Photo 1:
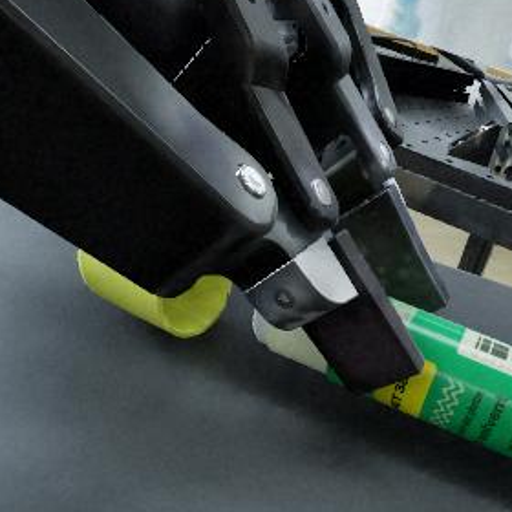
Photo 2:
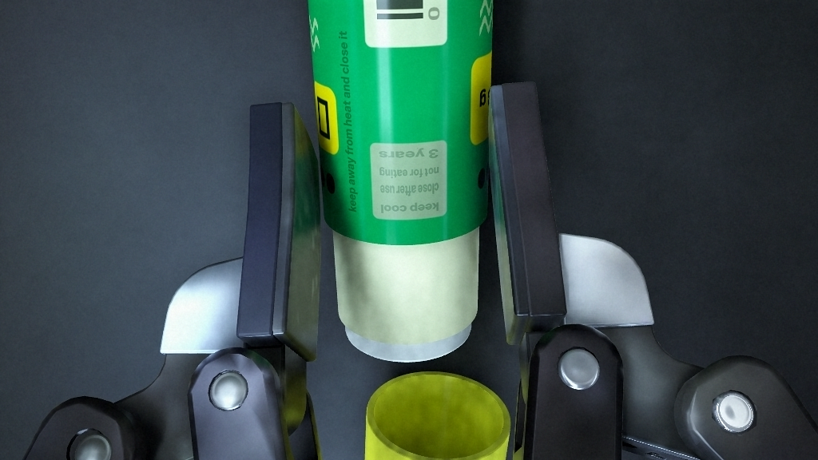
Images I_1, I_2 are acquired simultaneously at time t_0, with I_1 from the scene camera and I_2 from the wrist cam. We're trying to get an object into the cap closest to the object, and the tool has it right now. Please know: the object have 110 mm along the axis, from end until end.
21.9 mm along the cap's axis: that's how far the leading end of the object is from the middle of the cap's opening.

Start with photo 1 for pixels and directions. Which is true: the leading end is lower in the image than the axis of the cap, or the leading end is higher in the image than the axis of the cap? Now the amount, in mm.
higher, 6.5 mm
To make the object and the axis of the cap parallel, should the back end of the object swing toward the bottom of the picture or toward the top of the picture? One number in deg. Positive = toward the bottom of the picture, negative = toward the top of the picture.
+3.0
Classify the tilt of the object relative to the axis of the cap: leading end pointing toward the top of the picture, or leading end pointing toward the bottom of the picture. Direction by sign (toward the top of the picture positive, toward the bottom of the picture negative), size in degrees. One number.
-3.0
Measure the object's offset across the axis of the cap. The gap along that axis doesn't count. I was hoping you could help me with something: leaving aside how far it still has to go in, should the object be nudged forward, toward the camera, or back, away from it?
forward
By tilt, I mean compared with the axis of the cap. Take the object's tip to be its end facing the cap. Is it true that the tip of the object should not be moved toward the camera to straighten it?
Yes
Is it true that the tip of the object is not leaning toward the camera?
No
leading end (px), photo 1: (275, 304)
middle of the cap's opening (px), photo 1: (198, 291)
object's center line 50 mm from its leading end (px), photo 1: (424, 366)
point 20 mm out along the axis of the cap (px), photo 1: (253, 318)
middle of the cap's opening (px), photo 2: (438, 413)
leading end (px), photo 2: (408, 328)
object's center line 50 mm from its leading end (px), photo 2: (402, 74)
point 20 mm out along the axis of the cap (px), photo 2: (446, 332)
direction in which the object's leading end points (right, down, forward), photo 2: [0.02, 0.91, 0.41]
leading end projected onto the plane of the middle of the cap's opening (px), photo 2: (402, 417)
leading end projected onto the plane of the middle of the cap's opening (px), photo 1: (216, 276)
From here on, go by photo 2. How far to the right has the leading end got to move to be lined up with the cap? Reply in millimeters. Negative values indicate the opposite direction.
+7.6
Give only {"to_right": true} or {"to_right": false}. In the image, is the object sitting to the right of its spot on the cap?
{"to_right": false}
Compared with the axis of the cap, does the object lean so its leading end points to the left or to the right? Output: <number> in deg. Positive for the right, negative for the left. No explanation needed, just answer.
+4.5
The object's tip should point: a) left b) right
a
